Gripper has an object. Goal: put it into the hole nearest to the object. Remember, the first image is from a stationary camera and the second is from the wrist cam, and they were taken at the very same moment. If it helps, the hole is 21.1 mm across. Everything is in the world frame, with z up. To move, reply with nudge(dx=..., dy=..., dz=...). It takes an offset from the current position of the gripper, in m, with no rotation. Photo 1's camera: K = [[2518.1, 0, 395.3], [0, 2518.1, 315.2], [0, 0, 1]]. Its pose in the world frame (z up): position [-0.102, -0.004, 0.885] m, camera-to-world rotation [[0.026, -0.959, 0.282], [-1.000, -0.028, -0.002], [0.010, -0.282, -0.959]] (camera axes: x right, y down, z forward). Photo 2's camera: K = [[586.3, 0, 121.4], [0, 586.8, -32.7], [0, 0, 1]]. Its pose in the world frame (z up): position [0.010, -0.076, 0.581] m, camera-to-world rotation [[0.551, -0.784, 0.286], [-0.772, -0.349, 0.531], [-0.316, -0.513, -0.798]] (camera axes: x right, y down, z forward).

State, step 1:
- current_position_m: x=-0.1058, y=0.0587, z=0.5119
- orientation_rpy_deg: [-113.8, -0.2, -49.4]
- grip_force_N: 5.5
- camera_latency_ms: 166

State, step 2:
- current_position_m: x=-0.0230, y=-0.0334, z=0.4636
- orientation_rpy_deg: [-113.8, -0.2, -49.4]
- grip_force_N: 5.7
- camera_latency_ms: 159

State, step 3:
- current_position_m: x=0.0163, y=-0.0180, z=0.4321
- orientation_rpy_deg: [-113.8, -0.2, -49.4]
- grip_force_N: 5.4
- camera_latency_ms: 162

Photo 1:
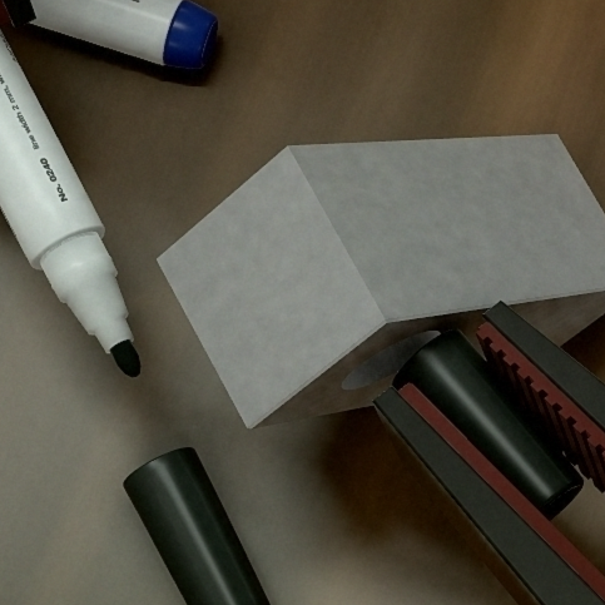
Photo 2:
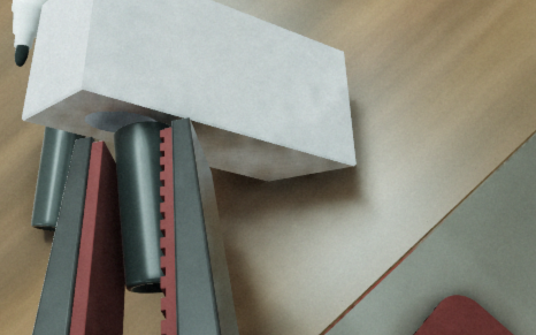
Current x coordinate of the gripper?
0.0163
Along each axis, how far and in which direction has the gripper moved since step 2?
x=0.0393, y=0.0154, z=-0.0315
